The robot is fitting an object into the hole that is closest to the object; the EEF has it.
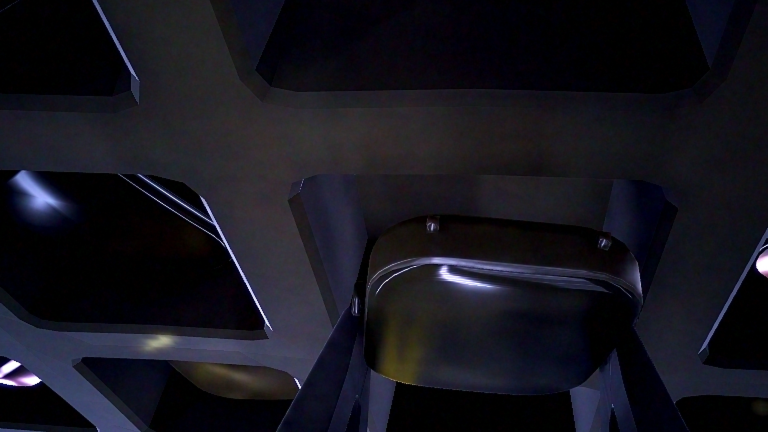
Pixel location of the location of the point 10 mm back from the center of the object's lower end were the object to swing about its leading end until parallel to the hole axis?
(487, 332)

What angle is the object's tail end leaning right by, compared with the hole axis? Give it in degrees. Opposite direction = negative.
1

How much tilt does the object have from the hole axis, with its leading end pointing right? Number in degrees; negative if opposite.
-1

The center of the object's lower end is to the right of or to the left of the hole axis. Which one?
Right

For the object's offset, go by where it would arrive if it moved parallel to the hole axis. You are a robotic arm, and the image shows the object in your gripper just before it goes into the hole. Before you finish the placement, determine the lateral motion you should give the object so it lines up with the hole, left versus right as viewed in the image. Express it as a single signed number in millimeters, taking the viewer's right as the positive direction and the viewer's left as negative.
-2.2 mm

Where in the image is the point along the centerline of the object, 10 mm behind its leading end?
(488, 333)

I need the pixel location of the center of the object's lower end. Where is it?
(488, 279)

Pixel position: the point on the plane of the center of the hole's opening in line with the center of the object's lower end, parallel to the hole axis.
(489, 253)

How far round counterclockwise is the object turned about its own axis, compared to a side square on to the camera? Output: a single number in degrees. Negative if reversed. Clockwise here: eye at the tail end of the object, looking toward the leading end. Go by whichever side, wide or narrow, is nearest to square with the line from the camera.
-9

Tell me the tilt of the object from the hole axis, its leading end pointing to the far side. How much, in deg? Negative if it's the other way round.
-3

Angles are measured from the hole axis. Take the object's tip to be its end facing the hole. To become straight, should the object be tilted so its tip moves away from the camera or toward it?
It should be tilted so its tip moves away from the camera.

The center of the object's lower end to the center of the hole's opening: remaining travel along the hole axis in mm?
5.4 mm

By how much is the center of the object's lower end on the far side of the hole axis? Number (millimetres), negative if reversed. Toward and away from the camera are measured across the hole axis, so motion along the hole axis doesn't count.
-10.5
